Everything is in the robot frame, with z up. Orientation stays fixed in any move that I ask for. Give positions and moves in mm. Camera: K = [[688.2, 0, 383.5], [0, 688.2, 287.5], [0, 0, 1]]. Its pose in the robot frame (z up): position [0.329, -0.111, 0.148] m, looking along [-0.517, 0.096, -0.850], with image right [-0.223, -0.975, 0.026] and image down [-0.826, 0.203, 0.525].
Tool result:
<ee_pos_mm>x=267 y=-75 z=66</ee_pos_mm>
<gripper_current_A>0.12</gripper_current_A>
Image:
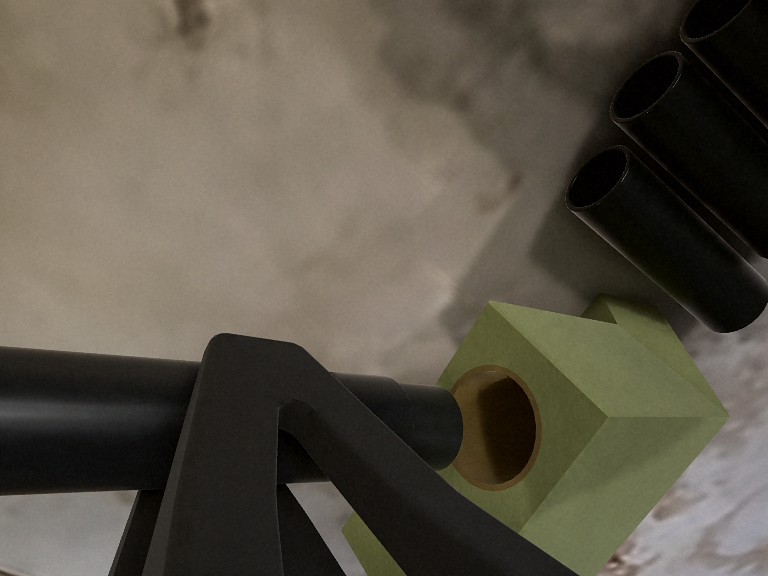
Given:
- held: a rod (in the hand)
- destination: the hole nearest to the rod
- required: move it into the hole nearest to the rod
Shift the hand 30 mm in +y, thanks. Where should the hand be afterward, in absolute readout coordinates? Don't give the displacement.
x=267 y=-45 z=66
